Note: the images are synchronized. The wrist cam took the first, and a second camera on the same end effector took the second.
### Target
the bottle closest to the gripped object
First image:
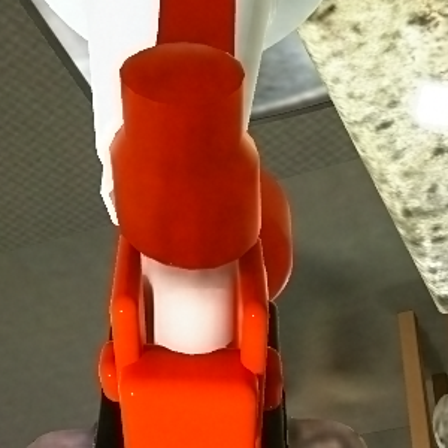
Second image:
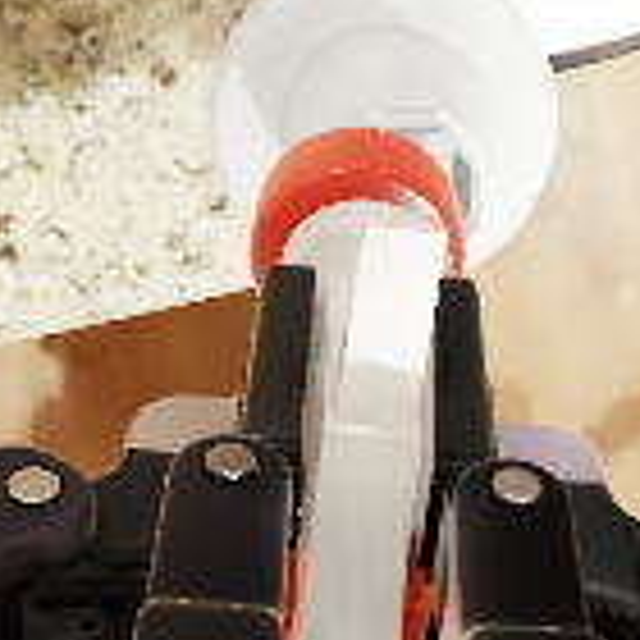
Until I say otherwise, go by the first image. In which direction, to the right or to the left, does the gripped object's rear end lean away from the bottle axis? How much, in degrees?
left, 1 degree
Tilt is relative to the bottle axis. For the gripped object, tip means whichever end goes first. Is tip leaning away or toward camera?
away
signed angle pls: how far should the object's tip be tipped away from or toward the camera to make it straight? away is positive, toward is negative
-13°
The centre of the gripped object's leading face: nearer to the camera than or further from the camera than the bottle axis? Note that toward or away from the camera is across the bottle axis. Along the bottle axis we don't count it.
nearer
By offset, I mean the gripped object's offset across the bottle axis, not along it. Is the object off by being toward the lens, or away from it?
Toward the lens, 3.3 mm.
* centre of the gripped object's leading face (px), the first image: [208, 219]
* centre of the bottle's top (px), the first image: [166, 202]
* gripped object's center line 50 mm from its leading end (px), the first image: [201, 408]
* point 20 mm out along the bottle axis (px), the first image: [162, 280]
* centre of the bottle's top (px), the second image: [411, 201]
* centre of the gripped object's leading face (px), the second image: [357, 220]
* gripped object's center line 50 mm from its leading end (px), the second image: [357, 400]
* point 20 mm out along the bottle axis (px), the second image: [421, 230]
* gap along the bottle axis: 6.7 mm
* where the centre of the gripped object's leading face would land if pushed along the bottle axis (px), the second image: [356, 210]
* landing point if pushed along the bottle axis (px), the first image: [209, 193]
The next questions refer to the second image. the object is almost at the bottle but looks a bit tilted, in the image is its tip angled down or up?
its tip is angled up.
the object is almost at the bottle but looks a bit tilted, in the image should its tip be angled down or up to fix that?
its tip should be angled down.
